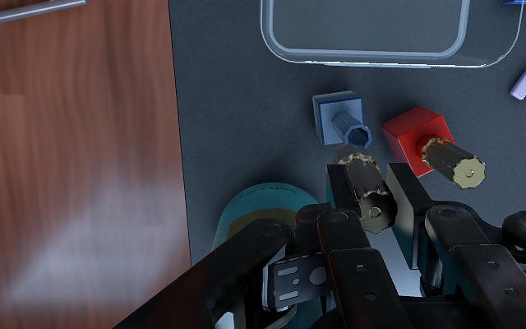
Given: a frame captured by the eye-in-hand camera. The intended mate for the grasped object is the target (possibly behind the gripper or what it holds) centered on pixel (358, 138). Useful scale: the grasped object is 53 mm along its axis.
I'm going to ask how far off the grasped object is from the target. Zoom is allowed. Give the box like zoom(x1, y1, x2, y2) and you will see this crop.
zoom(270, 100, 390, 220)
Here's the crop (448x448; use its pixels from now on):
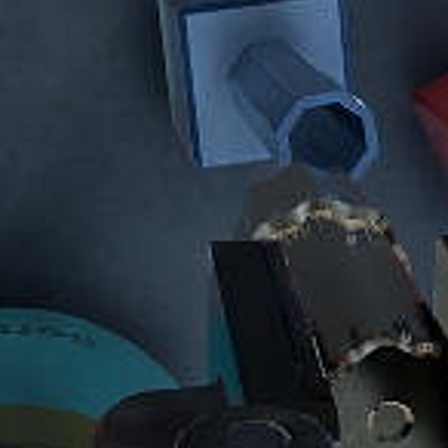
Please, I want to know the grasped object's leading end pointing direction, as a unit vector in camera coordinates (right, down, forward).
[0.03, -0.32, 0.95]
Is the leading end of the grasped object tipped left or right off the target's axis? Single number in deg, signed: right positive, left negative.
+1
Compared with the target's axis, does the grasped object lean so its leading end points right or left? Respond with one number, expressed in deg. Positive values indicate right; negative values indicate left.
+1
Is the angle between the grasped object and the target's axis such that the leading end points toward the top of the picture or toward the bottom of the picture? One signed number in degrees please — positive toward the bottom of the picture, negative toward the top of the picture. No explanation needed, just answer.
-5
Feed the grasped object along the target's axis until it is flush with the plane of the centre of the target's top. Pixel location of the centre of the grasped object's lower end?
(275, 191)
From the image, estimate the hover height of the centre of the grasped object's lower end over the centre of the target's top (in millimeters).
21.4 mm
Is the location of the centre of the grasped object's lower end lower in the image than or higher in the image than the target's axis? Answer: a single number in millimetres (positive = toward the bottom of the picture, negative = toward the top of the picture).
+6.4
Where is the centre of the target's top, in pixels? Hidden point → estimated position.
(327, 141)
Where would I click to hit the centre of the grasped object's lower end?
(303, 231)
